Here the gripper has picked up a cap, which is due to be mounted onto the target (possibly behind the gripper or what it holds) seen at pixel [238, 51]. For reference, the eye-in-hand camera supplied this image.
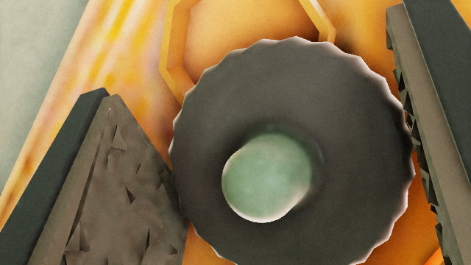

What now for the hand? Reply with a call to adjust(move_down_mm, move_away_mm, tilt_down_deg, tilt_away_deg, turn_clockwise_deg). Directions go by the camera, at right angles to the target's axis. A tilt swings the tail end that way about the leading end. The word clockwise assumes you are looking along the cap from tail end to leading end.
adjust(-18.6, 3.7, 2, 5, 0)

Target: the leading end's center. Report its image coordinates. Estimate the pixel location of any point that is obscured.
(293, 154)

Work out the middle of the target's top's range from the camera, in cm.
8.5 cm

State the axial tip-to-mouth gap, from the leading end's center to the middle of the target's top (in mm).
3.7

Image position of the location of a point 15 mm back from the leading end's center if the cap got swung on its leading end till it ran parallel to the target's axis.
(265, 178)

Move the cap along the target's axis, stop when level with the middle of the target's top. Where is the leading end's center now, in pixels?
(298, 149)

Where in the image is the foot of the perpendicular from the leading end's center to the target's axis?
(230, 52)
